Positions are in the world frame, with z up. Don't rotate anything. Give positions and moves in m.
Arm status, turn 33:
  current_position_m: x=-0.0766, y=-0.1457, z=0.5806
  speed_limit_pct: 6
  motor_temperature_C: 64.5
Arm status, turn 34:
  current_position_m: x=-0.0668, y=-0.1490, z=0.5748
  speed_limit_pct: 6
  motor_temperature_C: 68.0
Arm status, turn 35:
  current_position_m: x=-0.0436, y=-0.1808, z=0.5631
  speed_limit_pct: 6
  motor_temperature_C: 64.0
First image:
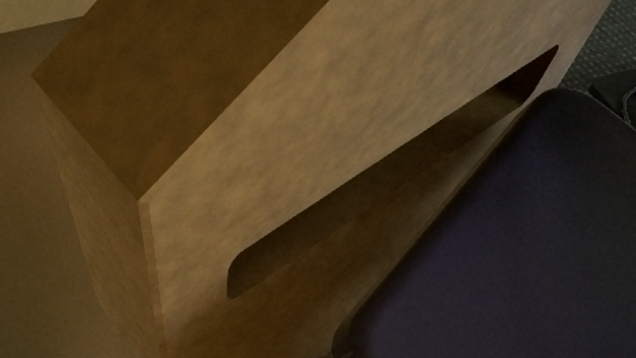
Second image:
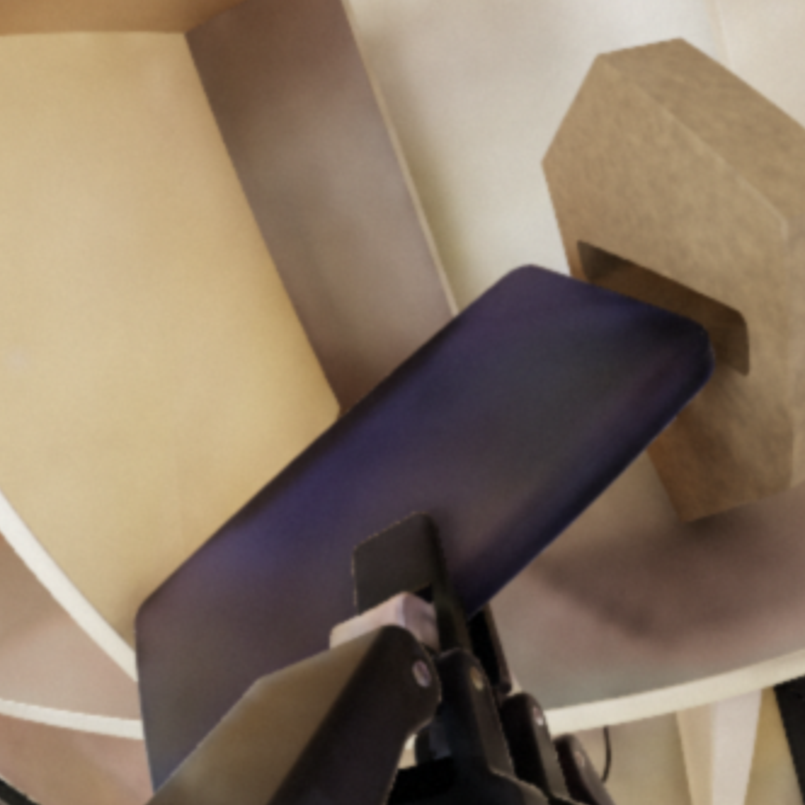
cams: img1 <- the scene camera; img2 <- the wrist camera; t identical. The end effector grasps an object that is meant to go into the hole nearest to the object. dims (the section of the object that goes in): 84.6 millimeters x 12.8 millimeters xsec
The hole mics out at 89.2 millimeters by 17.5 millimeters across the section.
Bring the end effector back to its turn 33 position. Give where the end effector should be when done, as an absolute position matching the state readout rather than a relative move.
x=-0.0766, y=-0.1457, z=0.5806
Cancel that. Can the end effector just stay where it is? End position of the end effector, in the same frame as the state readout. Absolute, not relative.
x=-0.0436, y=-0.1808, z=0.5631
